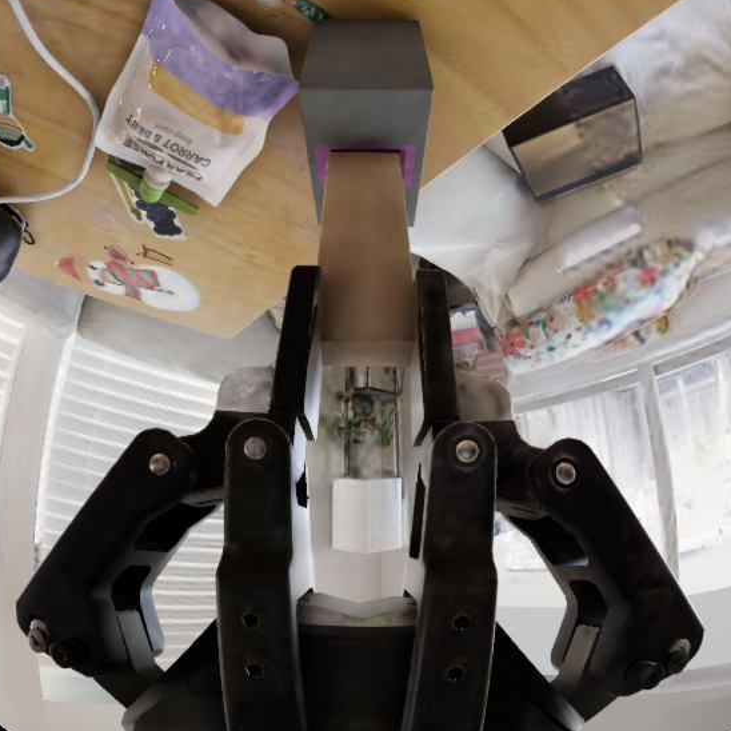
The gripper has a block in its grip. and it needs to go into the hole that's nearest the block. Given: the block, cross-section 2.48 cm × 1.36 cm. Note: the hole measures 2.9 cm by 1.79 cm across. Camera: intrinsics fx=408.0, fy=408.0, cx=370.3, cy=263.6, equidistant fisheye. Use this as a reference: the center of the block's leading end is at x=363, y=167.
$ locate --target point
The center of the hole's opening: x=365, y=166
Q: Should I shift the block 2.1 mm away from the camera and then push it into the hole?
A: No. Tilt the block's rear end 9° away from the camera, pivoting on its leading end. Then make that move, and slide it straight in.

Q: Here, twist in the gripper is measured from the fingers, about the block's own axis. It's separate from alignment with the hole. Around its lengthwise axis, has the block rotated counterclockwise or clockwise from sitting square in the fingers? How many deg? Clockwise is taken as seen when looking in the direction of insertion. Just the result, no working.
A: 1° clockwise
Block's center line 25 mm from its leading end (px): x=363, y=213
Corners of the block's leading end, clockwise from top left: x=328, y=151, x=399, y=152, x=396, y=183, x=329, y=182
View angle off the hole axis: 45°
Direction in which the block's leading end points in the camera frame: [-0.01, -0.76, 0.65]
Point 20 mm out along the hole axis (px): x=364, y=208
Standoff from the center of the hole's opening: 2.5 mm
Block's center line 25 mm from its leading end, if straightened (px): x=363, y=222
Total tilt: 9°
